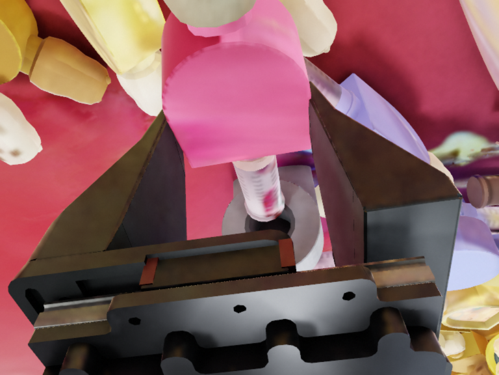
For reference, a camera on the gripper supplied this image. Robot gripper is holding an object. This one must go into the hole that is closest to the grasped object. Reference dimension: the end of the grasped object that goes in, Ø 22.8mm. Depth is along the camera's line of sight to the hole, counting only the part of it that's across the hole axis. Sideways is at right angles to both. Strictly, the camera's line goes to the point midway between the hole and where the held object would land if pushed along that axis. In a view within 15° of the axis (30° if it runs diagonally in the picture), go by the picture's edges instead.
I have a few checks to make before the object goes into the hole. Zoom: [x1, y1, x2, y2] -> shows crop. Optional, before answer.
[180, 130, 330, 280]
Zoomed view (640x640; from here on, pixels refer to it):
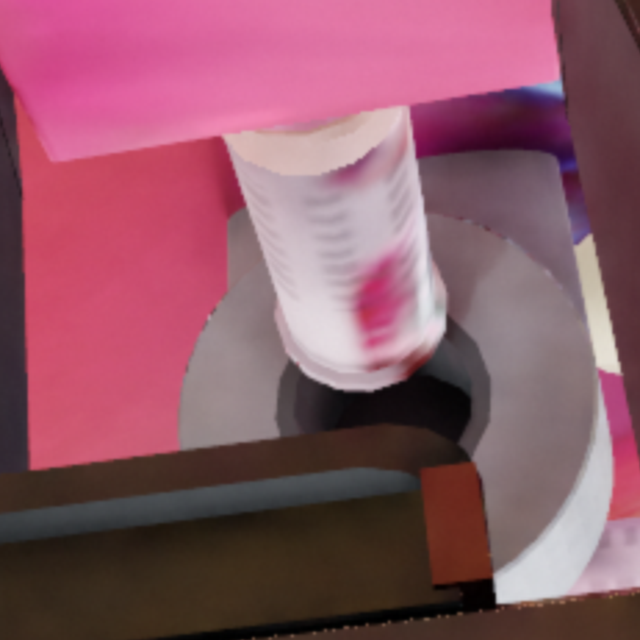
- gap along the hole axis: 2.1 mm

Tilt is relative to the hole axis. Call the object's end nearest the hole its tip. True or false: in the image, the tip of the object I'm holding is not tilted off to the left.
False

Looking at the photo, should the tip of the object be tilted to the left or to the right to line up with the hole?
To the right.
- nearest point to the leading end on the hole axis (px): [379, 394]
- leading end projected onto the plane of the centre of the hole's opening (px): [365, 320]
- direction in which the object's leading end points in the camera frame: [0.13, 0.44, 0.89]
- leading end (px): [362, 314]
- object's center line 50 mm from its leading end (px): [317, 128]
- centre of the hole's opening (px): [382, 400]
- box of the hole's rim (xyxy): [294, 316, 471, 486]
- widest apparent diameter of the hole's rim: 183 px
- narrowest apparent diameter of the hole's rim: 167 px

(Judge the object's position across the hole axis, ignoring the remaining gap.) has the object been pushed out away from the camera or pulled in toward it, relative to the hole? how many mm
pushed out away from the camera, 11.6 mm

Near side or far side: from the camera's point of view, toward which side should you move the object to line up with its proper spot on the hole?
Near side
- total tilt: 5.2°
